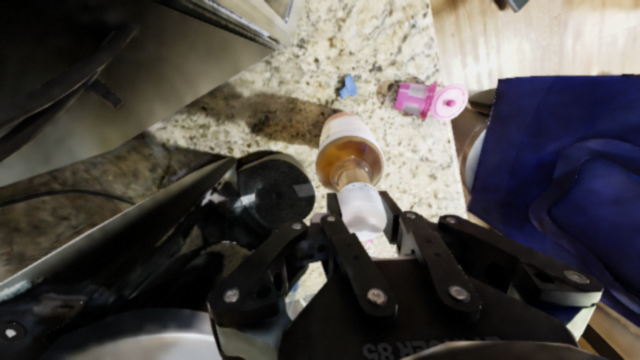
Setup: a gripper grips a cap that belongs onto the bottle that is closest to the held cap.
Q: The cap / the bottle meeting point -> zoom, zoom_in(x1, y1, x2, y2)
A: zoom_in(320, 150, 420, 250)
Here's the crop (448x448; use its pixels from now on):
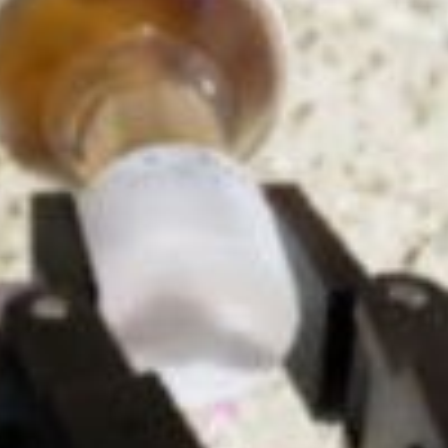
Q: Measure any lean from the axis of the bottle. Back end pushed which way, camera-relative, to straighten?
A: Toward the camera.
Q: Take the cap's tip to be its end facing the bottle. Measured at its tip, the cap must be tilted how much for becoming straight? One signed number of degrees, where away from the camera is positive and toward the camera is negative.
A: +5°
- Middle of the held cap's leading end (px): [170, 227]
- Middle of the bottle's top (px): [164, 203]
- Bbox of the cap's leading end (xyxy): [74, 143, 267, 303]
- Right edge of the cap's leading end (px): [268, 210]
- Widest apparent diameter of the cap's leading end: 194 px
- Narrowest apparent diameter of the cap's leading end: 159 px
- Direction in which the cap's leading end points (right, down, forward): [0.03, -0.49, 0.87]
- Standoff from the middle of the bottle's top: 0.0074 m
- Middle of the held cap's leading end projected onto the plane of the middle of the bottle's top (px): [165, 204]
